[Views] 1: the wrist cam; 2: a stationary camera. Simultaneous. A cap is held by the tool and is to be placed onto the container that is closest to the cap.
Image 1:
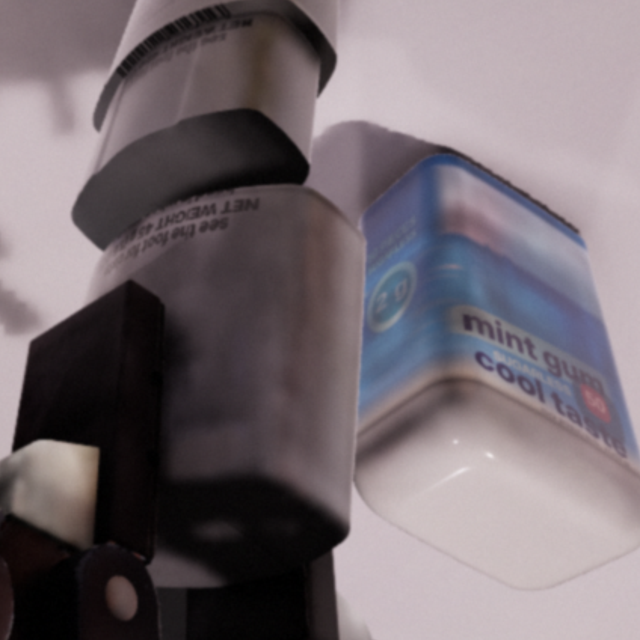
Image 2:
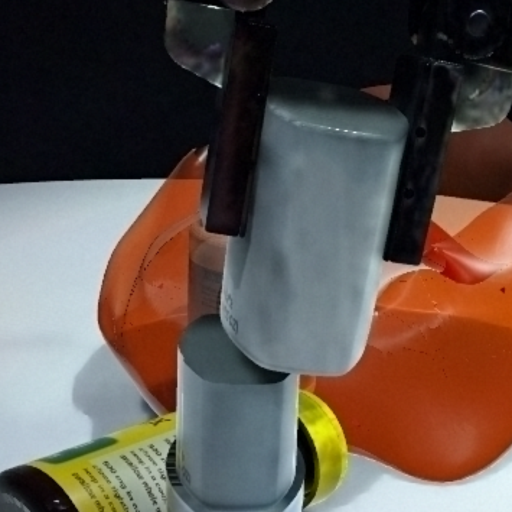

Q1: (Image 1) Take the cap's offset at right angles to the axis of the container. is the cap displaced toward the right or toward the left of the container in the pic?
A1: toward the right
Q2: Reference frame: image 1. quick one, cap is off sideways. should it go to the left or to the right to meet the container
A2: to the left
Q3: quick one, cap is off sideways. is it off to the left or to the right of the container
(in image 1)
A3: to the right
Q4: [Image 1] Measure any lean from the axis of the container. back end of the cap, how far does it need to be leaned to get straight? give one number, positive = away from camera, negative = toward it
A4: -6°
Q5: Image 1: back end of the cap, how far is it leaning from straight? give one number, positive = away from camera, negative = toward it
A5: +6°
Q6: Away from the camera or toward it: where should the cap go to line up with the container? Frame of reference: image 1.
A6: Toward it
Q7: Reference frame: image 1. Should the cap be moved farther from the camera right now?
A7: No
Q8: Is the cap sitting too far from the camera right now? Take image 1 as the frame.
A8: Yes
